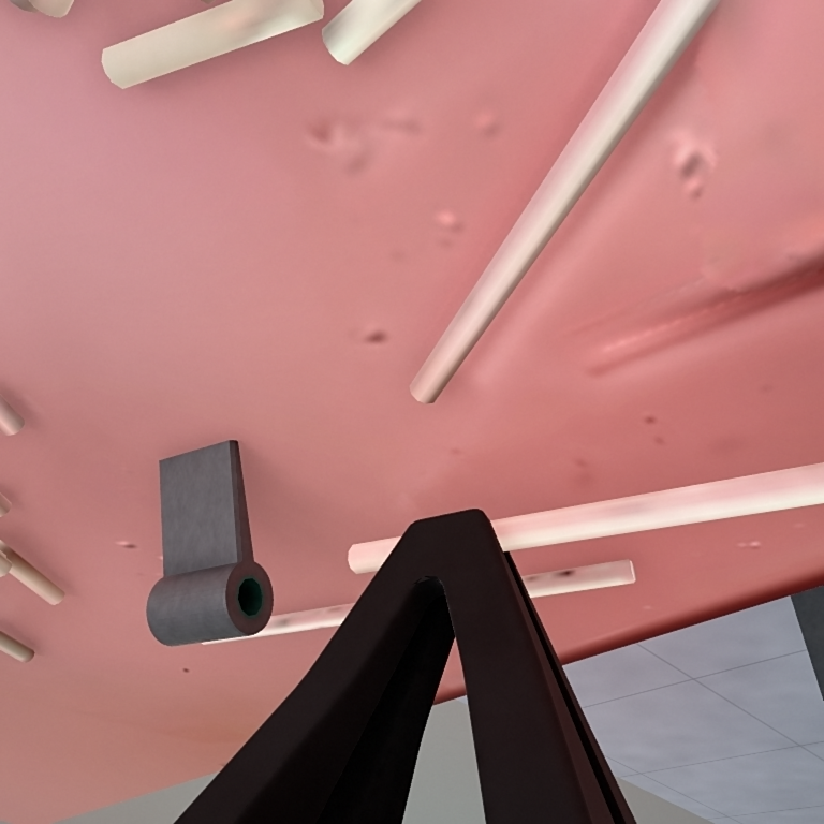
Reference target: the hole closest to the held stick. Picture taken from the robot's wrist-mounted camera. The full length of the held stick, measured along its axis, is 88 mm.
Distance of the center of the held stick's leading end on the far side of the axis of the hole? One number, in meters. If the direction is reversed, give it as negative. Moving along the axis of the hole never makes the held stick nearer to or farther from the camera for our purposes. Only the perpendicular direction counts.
0.0022
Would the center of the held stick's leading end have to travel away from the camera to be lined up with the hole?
No
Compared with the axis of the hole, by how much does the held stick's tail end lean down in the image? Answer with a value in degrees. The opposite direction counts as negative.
1
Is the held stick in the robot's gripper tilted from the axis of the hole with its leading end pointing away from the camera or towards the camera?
Away
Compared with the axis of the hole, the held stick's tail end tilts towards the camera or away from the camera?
Towards
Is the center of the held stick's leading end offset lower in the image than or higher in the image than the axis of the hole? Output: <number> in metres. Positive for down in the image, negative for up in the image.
-0.0037
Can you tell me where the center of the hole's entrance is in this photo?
[250, 596]
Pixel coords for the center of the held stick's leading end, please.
[355, 559]
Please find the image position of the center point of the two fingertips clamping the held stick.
[457, 529]
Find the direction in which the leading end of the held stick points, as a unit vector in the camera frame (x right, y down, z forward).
[-0.87, 0.23, 0.43]
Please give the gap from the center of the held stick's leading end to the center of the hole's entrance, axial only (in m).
0.0243
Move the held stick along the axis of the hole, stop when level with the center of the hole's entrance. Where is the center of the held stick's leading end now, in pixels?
[255, 577]
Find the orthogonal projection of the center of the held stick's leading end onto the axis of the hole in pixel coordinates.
[352, 579]
